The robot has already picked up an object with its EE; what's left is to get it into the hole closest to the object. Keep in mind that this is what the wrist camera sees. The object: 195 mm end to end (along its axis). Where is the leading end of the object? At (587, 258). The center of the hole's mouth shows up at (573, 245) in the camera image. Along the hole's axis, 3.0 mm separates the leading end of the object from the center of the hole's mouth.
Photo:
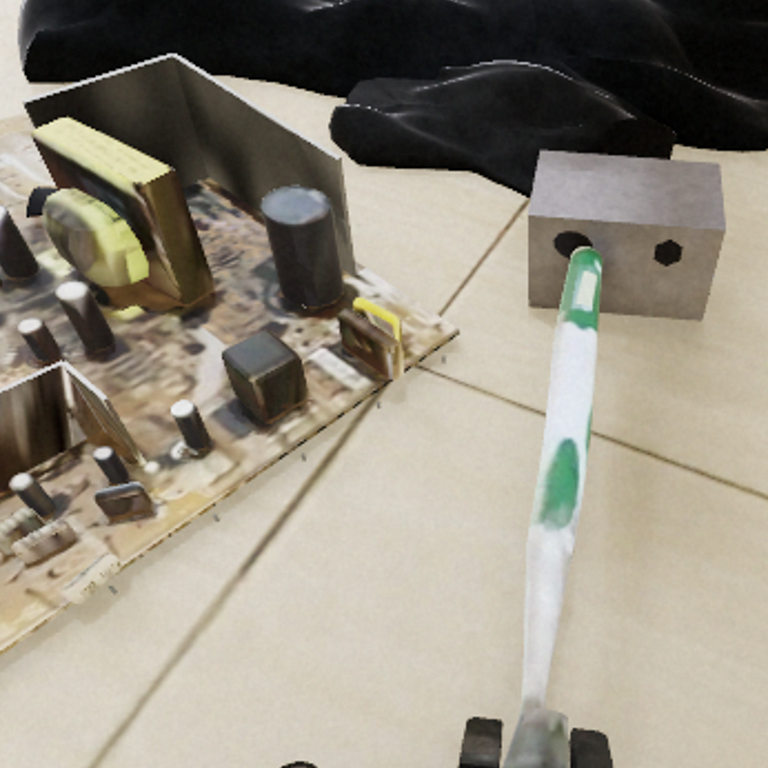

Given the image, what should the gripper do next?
Move the object 5 mm left and 2 mm closer to the camera. Then push it straight in.

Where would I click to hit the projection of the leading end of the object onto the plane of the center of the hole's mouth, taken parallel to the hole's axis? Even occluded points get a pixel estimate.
(587, 252)

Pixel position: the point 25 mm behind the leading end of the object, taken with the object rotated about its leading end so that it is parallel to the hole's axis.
(582, 304)

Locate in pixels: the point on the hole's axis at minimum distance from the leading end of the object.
(572, 251)
